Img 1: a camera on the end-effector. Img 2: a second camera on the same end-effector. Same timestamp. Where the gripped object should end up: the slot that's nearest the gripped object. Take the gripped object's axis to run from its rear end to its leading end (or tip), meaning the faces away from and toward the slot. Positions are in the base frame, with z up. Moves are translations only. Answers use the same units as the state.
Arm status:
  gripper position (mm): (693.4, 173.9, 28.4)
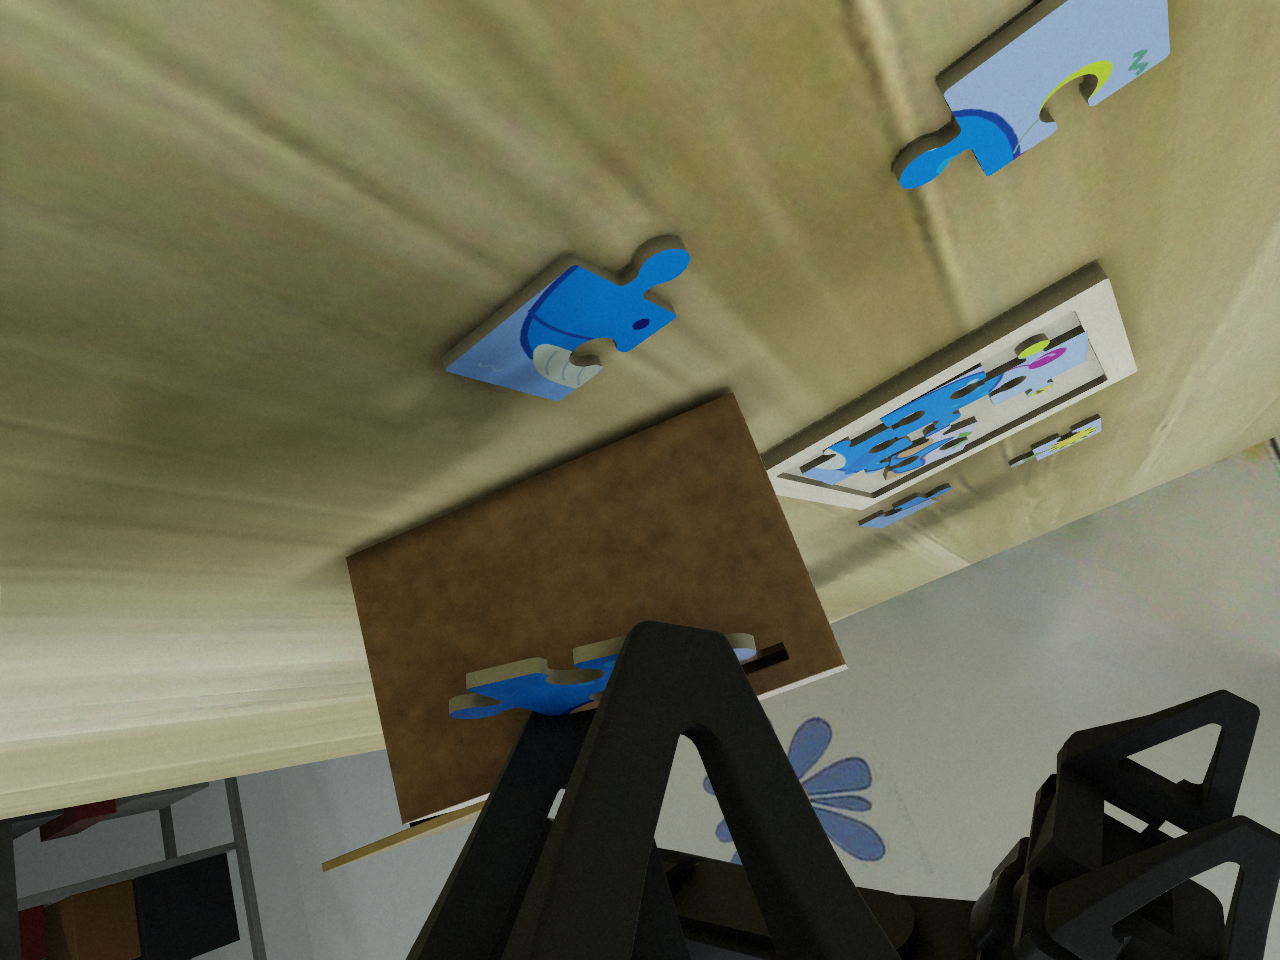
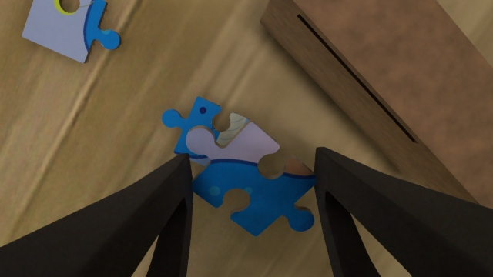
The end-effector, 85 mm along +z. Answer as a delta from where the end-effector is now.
(0.0, 0.0, 85.0)
